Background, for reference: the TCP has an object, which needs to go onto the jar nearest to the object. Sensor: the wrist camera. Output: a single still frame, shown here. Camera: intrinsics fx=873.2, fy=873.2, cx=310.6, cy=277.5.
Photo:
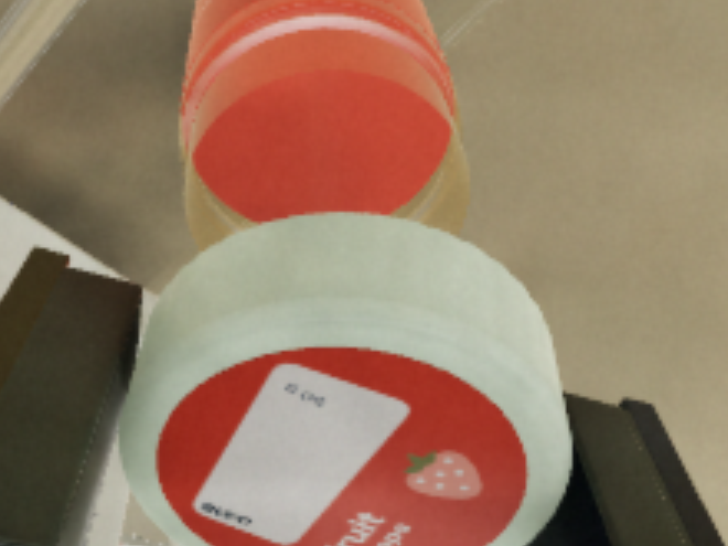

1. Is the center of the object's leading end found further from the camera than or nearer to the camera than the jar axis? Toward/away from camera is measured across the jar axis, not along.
further
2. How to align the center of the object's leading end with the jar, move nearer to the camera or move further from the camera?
nearer
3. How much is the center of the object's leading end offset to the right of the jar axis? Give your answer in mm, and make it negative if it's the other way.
-0.6
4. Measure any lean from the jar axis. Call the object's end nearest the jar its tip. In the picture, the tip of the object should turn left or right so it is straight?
left
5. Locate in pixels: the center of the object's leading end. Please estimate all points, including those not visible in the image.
(345, 377)
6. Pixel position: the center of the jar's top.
(328, 204)
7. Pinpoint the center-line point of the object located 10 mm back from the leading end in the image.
(343, 433)
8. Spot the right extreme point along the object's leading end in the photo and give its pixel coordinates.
(553, 369)
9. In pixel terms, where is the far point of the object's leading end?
(361, 502)
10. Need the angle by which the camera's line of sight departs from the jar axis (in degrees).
34 degrees
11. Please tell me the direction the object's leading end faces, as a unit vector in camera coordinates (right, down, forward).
[0.06, -0.63, 0.78]
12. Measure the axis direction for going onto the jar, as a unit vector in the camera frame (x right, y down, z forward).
[-0.06, -0.62, 0.78]
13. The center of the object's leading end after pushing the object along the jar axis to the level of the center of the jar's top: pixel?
(327, 226)
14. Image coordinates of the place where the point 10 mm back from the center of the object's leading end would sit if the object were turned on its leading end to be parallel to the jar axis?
(352, 432)
